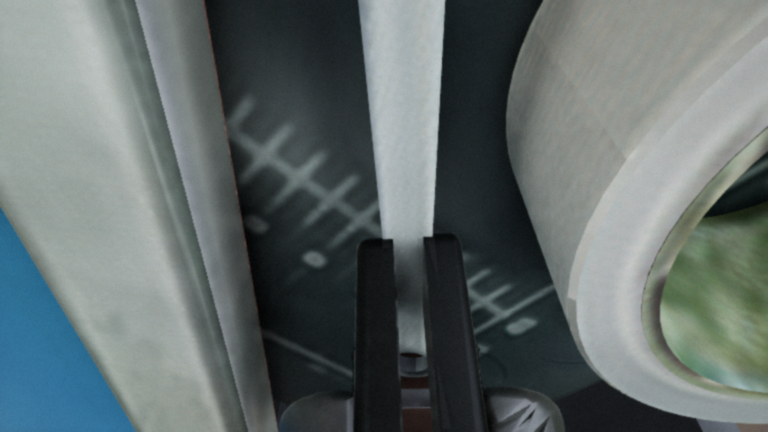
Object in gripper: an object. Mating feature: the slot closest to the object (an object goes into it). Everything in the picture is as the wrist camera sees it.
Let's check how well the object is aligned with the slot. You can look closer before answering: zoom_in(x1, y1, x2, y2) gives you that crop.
zoom_in(240, 142, 530, 432)
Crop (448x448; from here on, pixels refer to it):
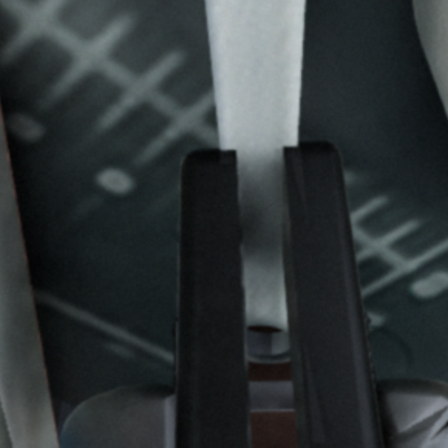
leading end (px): (263, 352)
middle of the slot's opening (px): (262, 396)
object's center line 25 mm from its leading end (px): (261, 274)
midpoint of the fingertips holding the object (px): (260, 187)
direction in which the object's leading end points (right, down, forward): [0.05, 0.70, 0.71]
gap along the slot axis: 2 mm
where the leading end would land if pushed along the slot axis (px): (263, 359)
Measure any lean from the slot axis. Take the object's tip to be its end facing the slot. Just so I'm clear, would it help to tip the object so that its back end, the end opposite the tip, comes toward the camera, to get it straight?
No
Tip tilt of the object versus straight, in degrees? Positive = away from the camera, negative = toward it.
+6°
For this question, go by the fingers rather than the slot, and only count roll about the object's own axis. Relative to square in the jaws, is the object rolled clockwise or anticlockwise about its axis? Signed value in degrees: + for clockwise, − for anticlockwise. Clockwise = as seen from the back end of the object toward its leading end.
6
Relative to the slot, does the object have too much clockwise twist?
Yes.
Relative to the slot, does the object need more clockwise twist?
No.
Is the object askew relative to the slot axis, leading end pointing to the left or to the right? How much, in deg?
0 degrees
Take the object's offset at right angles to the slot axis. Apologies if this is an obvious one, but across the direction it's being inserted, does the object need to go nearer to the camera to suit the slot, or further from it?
nearer
